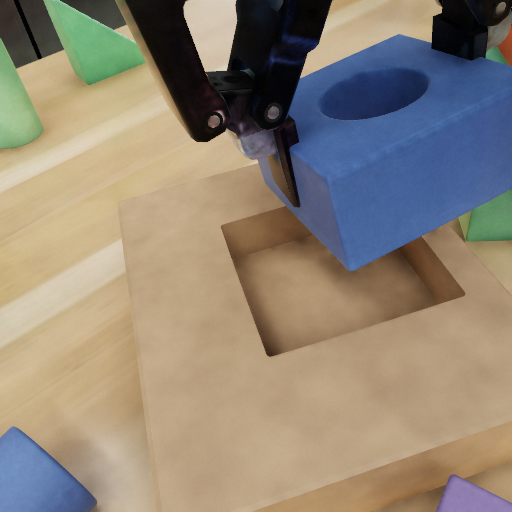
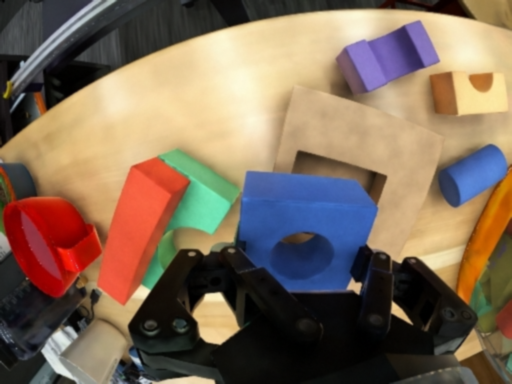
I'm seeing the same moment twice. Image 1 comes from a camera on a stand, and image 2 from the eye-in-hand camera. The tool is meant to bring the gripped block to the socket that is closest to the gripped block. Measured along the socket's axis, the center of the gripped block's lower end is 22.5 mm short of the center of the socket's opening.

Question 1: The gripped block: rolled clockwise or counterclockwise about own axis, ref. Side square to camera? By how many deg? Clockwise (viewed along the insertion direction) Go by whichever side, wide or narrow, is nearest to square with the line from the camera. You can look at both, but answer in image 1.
Counterclockwise, 28 degrees
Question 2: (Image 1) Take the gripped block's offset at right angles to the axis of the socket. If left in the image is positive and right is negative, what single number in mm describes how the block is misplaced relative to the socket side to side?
-21.2 mm
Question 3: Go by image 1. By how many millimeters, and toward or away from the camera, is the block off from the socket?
19.7 mm away from the camera.
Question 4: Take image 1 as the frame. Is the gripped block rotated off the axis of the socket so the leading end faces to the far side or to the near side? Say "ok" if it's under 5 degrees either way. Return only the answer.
ok
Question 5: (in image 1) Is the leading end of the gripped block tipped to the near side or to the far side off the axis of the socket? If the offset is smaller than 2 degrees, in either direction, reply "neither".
Near side
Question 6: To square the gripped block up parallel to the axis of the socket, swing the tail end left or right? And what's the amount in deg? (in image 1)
Right, 9 degrees
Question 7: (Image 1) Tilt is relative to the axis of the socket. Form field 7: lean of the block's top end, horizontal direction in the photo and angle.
Left, 9°
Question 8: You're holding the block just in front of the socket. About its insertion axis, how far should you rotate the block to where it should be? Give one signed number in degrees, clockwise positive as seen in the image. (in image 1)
+8°
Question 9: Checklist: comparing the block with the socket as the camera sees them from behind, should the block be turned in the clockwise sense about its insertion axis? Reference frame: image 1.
Yes
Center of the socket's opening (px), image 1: [330, 256]
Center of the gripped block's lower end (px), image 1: [383, 181]
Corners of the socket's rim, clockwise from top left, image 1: [219, 224], [376, 180], [469, 294], [267, 359]
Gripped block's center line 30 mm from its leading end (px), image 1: [373, 112]
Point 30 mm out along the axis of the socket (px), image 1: [327, 198]
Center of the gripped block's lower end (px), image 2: [295, 223]
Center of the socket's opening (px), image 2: [330, 208]
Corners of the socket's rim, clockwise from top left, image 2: [296, 149], [388, 175], [355, 256], [272, 238]
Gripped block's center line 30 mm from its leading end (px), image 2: [301, 250]
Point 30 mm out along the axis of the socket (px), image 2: [337, 224]
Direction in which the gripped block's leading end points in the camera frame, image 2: [0.02, -0.45, 0.89]
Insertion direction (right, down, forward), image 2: [0.12, -0.32, 0.94]
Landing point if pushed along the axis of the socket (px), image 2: [294, 210]
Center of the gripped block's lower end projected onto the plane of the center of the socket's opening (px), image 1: [381, 223]
